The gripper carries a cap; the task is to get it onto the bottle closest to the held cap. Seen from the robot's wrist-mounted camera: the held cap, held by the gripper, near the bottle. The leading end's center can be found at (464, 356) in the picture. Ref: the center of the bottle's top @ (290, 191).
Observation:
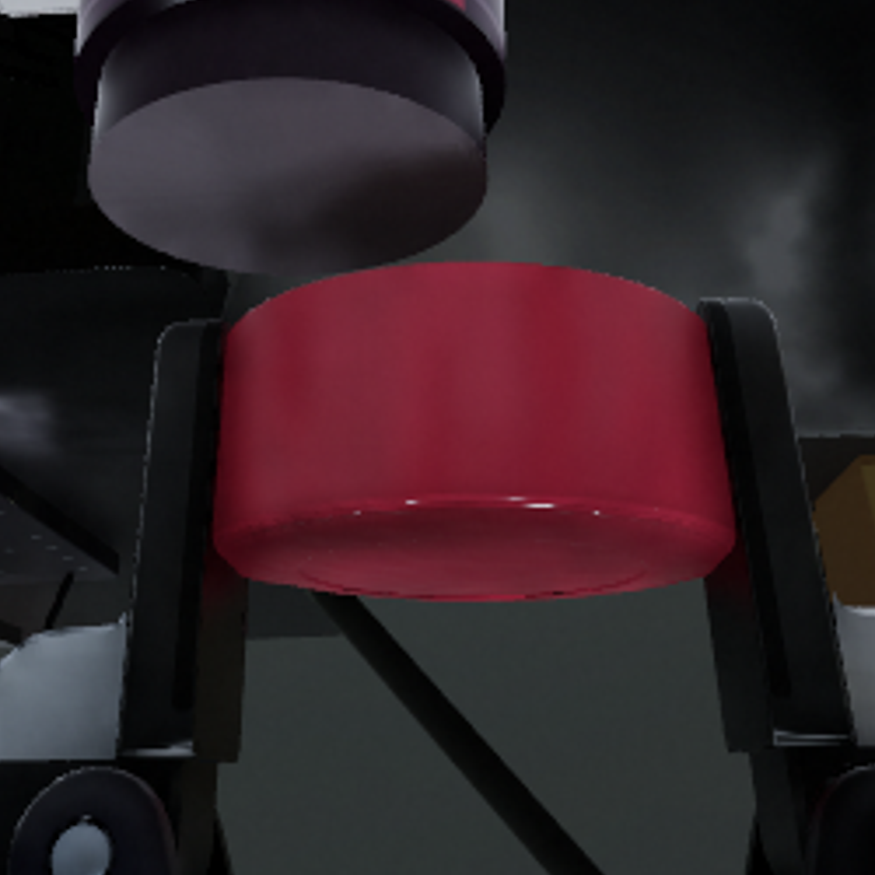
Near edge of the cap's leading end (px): (481, 259)
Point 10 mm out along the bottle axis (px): (288, 277)
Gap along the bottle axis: 16.5 mm
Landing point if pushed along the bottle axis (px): (455, 215)
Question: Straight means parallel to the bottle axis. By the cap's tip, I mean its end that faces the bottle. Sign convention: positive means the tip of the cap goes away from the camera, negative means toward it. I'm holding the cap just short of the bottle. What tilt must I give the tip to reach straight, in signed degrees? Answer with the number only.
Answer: 2
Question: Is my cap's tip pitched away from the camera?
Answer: No.
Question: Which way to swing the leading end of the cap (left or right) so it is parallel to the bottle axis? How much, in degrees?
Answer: Left, 2°
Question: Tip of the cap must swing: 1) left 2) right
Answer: 1
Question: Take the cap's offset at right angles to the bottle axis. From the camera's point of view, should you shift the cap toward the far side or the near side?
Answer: The near side
